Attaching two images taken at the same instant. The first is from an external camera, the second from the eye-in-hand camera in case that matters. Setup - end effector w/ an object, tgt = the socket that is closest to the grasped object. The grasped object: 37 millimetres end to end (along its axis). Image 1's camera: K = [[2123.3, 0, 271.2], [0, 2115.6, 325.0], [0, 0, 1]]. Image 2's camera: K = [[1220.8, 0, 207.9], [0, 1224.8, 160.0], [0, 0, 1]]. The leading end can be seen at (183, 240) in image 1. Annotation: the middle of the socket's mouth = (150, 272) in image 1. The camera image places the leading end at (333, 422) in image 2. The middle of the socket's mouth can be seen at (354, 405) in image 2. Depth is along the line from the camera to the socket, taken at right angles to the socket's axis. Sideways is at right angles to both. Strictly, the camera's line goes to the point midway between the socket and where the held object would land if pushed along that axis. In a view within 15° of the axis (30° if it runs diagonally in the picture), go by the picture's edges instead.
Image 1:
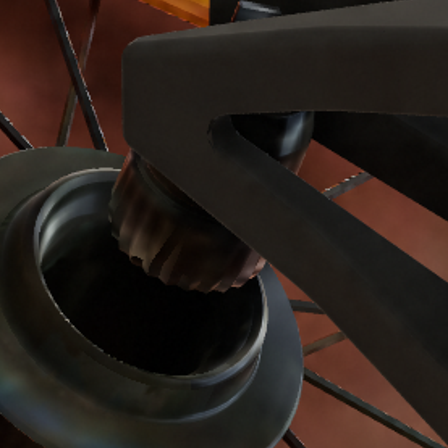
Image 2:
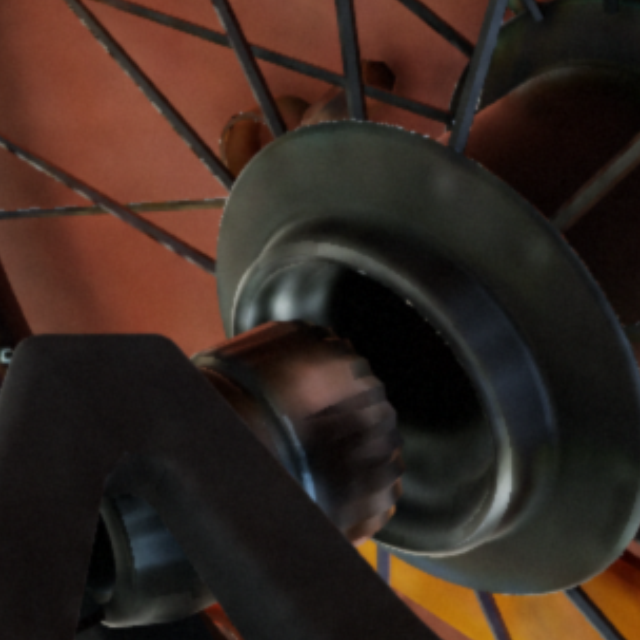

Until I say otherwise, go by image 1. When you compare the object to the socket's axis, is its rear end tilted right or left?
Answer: left
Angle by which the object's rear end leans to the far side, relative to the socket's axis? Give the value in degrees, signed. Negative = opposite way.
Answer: 4
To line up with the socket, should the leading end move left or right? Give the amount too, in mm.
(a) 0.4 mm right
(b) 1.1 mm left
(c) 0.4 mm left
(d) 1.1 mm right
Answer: b
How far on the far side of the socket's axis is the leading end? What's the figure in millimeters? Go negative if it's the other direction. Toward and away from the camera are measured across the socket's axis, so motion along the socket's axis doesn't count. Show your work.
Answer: Image 1: leading end at (183, 240), socket at (150, 272)
Image 2: leading end at (333, 422), socket at (354, 405)
Let g be the gap along the axis, d the offset away from image 1's camera, and s the offset to the right in image 1
s ≈ 1.1 mm
In image 1 it looks 6.5 mm out along the axis: 0.71 g + 0.71 d = 6.5
In image 2 it looks 2.8 mm out along the axis: 0.79 g - 0.58 d - 0.2 s = 2.8
Solving: g = 6.1 mm, d = 3.1 mm
Answer: 3.1
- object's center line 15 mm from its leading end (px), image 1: (216, 162)
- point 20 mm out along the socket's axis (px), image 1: (212, 189)
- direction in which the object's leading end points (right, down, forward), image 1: [-0.32, 0.69, 0.65]
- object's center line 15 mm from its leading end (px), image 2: (219, 472)
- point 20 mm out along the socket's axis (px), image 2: (230, 504)
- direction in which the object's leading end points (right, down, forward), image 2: [0.80, -0.21, 0.56]
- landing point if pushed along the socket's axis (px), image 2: (369, 393)
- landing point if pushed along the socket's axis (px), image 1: (165, 265)
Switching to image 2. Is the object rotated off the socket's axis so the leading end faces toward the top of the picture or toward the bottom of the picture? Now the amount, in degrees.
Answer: 12° down
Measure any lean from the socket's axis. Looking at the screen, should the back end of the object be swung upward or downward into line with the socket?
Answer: downward
